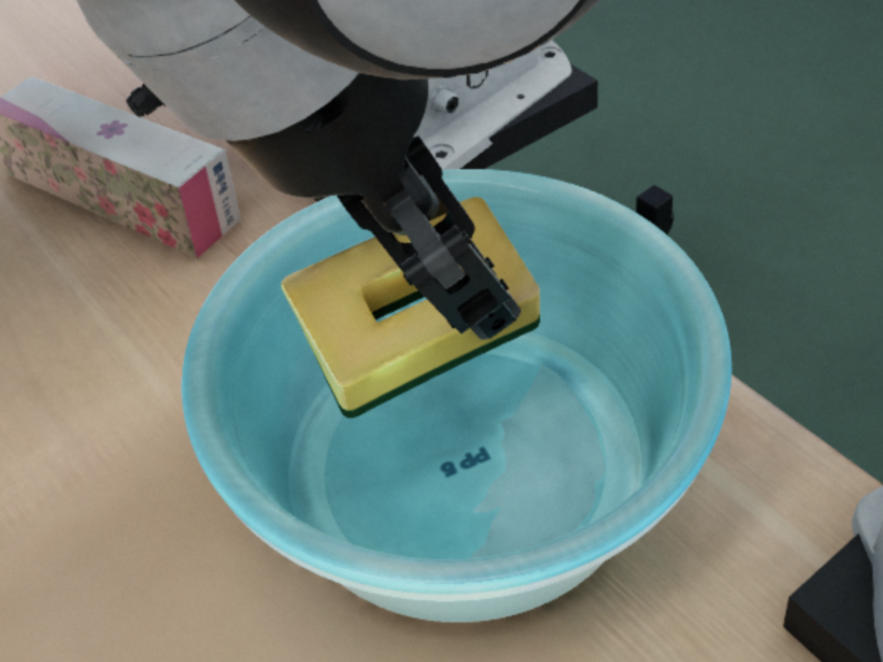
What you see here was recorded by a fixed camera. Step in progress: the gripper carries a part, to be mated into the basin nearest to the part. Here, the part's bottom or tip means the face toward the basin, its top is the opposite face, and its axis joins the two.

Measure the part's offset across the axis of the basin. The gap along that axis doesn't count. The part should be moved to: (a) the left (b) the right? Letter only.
b
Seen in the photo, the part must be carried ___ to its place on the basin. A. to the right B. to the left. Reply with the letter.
A
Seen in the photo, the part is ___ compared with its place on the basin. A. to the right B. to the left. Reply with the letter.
B
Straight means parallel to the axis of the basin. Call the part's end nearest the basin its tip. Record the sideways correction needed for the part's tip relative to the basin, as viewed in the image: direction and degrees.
Left, 3°
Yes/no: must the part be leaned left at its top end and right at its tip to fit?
no
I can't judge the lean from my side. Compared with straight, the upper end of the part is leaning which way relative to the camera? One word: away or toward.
toward
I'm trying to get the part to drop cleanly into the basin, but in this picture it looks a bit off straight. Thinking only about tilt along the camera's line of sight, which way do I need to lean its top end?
Away from the camera
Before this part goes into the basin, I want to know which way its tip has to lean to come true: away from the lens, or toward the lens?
Toward the lens
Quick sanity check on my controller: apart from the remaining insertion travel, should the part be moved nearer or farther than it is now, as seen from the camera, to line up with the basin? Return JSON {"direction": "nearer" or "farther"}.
{"direction": "nearer"}
